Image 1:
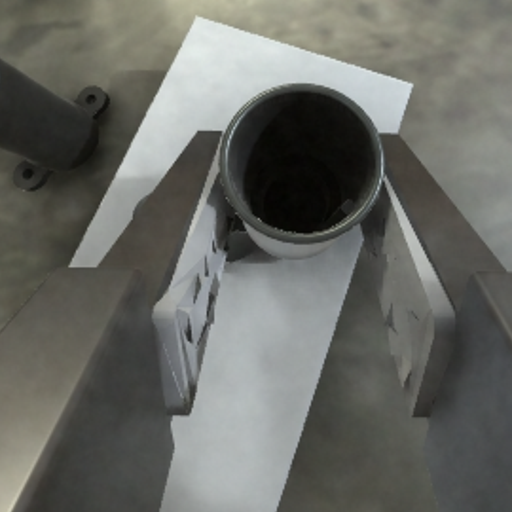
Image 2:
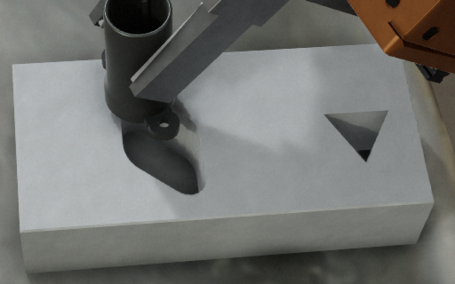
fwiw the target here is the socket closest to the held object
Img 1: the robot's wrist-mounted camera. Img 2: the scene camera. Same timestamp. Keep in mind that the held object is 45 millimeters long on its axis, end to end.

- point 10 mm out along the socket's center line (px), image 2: x=163, y=126
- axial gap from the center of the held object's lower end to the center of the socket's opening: 3.8 mm
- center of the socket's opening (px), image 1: x=222, y=208
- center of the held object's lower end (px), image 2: x=140, y=94
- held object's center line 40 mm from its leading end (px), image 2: x=138, y=19
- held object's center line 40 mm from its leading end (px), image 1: x=301, y=166
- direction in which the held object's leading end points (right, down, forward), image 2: [-0.04, 0.55, 0.83]
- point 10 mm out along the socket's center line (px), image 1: x=213, y=202
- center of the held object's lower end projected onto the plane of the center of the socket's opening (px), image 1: x=294, y=209
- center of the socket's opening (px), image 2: x=162, y=141
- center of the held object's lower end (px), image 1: x=294, y=207

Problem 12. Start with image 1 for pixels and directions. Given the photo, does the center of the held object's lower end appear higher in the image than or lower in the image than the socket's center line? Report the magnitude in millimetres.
lower, 0.3 mm

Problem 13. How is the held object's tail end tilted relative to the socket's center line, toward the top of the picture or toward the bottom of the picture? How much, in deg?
0 degrees

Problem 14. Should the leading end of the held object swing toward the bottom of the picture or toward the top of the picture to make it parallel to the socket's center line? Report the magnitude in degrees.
0 degrees
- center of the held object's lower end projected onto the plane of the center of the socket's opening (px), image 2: x=139, y=100

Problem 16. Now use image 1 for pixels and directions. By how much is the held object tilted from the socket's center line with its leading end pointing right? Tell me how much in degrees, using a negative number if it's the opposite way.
-4

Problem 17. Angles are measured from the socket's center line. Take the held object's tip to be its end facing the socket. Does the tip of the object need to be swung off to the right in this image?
Yes.
